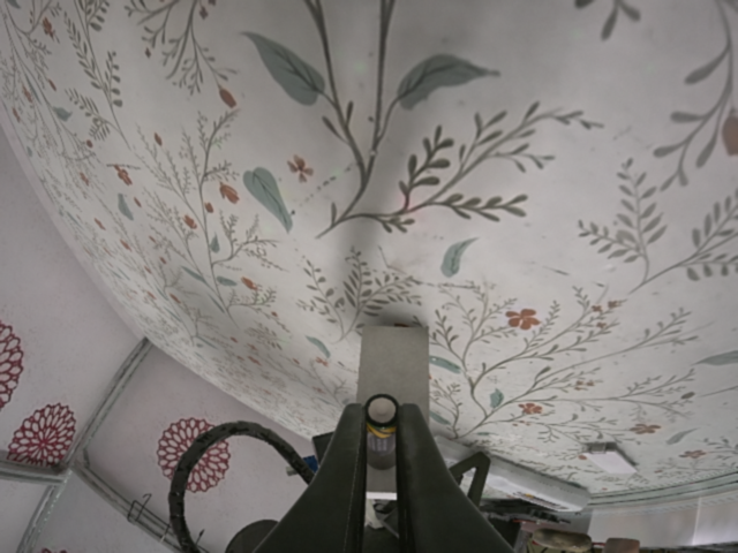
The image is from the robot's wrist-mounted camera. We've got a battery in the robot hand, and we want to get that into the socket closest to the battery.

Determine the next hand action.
It's lined up and straight, so guide it straight in.
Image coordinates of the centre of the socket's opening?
(382, 451)
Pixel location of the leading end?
(381, 443)
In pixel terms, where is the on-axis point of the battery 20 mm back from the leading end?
(382, 430)
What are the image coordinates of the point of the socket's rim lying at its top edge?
(382, 433)
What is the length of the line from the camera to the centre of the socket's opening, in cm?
15.3 cm
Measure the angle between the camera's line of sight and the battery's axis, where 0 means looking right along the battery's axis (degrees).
12 deg
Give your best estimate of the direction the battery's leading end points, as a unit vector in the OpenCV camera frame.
[0.03, 0.62, 0.78]
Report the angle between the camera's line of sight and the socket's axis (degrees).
11 deg
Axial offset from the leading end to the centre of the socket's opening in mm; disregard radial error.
Can't tell exactly from nearly end-on: probably 0 to 12 mm. A look from the side would settle it.
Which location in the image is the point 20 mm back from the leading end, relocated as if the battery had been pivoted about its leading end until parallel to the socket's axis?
(382, 431)
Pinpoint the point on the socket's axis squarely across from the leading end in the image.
(382, 447)
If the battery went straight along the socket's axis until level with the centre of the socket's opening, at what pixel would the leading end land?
(381, 447)
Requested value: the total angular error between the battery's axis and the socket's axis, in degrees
1 deg
